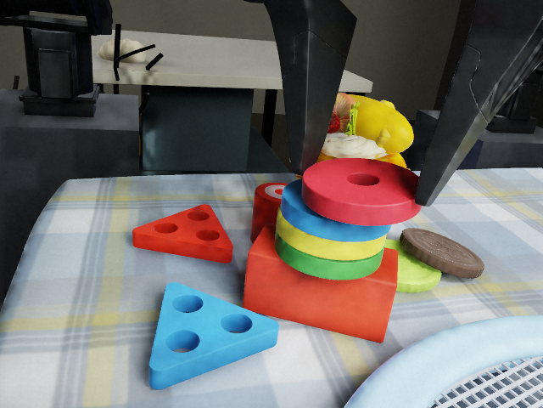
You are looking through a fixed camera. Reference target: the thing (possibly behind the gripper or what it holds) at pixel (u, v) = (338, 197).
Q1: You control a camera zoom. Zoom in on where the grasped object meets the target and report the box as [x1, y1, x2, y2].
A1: [150, 50, 430, 330]
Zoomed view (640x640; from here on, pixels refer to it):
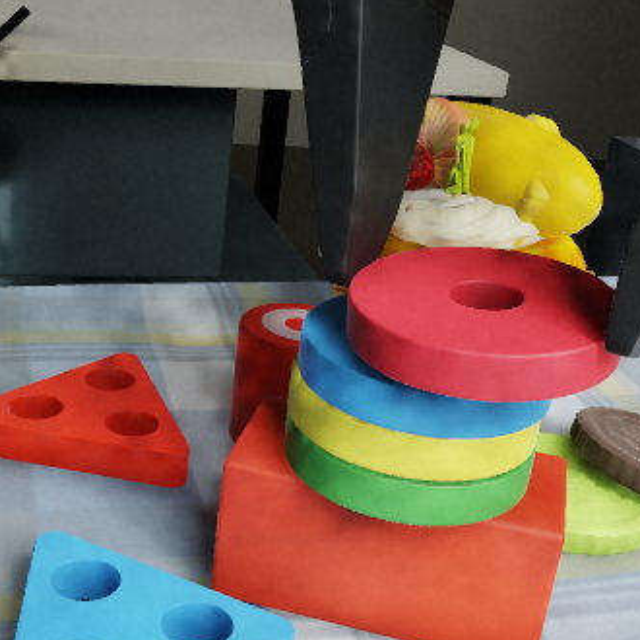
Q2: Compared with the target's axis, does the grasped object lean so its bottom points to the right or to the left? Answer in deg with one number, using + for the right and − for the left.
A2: +4
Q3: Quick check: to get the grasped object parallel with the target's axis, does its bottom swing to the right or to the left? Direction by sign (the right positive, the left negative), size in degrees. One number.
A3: -4
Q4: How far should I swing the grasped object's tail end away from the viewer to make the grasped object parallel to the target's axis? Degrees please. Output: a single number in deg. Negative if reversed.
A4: +3
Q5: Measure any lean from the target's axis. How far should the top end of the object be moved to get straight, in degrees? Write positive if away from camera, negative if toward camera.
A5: +3°
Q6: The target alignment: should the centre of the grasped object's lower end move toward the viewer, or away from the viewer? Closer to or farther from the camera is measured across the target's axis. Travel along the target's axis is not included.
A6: Away
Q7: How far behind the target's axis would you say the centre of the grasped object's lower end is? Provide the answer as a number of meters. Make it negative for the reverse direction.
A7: -0.0068
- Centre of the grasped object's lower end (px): (481, 338)
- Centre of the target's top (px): (430, 336)
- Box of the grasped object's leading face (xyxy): [346, 286, 620, 403]
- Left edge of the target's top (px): (303, 313)
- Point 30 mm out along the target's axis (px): (460, 165)
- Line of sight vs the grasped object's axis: 65°
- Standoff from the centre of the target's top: 0.0040 m
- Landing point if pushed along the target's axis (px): (476, 361)
